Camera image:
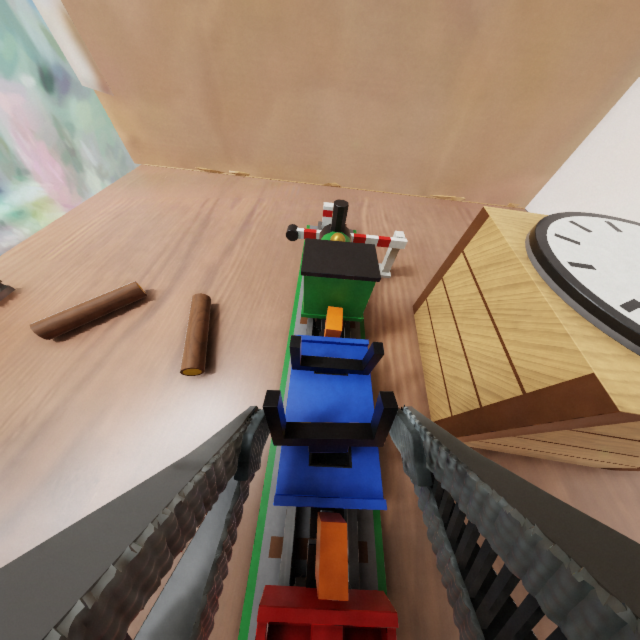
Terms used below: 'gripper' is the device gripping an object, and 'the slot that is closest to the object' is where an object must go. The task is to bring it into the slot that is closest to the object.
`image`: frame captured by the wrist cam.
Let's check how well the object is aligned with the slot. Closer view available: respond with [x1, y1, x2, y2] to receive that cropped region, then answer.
[250, 360, 400, 510]
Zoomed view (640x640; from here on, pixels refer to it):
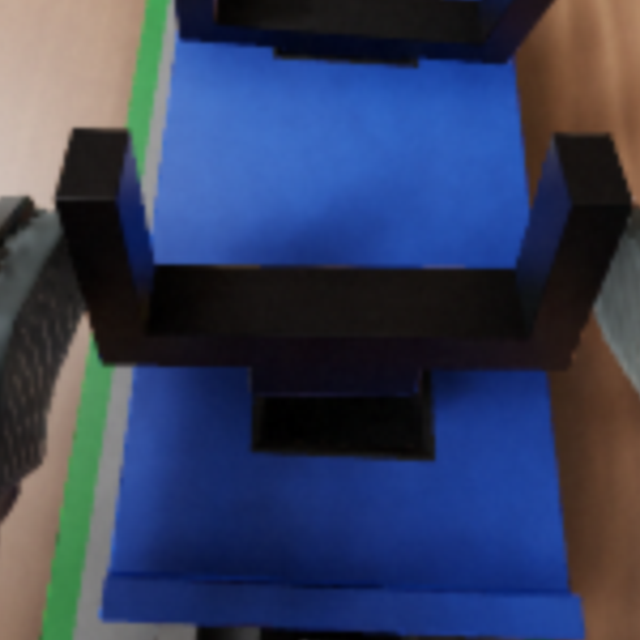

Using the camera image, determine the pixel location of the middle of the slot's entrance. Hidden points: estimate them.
[343, 401]

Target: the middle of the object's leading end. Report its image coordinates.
[331, 367]

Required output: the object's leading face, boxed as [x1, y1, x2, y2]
[252, 335, 412, 401]

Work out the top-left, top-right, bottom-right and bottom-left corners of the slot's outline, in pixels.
[263, 354], [423, 362], [426, 451], [258, 443]

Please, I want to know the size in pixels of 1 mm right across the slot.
7.5

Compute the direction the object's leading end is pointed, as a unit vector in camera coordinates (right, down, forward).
[0.00, 0.81, 0.58]

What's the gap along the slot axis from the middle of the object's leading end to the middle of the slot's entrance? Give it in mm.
Can't tell exactly when looking along the axis: probably 0 to 14 mm. A side view would settle it.

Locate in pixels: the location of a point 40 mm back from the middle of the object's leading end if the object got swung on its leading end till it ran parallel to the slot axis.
[379, 338]

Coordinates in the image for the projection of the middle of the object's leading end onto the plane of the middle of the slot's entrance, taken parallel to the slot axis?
[324, 371]

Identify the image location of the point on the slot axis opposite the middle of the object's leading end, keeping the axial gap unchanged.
[352, 399]

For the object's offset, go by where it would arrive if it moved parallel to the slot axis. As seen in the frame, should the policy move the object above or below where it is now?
Below

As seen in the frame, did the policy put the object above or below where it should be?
Above

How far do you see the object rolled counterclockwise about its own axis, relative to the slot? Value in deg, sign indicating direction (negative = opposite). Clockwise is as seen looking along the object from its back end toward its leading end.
1

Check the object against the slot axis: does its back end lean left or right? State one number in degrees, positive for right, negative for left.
-4

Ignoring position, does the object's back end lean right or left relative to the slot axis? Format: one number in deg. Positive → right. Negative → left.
-4

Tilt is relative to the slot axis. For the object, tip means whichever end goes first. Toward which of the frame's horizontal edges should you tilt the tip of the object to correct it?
Toward the top edge

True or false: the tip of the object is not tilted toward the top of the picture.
True

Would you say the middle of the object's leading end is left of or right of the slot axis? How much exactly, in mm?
left, 2.5 mm

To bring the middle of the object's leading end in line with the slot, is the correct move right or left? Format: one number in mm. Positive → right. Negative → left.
2.5

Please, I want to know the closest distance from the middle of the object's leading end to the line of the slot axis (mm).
4.2 mm
